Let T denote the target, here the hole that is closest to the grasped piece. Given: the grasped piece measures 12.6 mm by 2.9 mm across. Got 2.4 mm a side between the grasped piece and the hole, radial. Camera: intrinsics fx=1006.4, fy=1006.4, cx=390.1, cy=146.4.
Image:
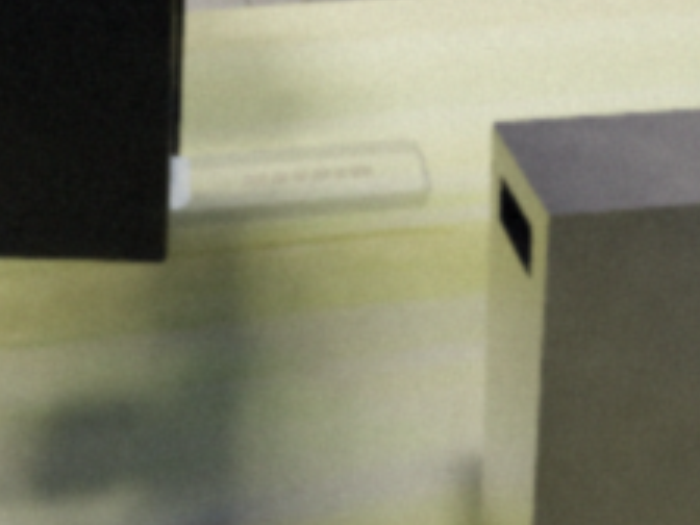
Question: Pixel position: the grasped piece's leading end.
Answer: (425, 170)
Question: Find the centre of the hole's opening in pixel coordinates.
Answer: (514, 224)
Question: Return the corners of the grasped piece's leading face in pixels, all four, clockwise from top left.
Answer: (418, 136), (432, 189), (432, 205), (417, 152)
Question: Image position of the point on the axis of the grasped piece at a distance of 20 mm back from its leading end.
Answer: (282, 181)
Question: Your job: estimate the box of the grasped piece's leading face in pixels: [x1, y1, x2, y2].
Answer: [417, 136, 432, 205]
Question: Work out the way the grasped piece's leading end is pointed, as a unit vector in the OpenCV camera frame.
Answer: [0.99, -0.08, 0.11]
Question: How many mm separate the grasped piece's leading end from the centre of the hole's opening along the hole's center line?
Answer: 12.0 mm
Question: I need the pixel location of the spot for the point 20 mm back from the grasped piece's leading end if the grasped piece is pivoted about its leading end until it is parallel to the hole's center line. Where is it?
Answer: (282, 180)
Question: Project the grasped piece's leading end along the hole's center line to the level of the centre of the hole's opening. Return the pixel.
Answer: (508, 164)
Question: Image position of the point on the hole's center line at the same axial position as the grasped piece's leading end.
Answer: (430, 230)
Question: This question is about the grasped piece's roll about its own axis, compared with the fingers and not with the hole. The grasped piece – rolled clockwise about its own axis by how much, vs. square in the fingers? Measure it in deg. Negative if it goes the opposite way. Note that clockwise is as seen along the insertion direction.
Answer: 13.5
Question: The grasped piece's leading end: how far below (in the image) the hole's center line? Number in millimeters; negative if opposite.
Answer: -8.5
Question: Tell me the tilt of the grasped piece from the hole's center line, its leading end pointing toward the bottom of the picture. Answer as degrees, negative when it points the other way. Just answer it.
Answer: -0.6
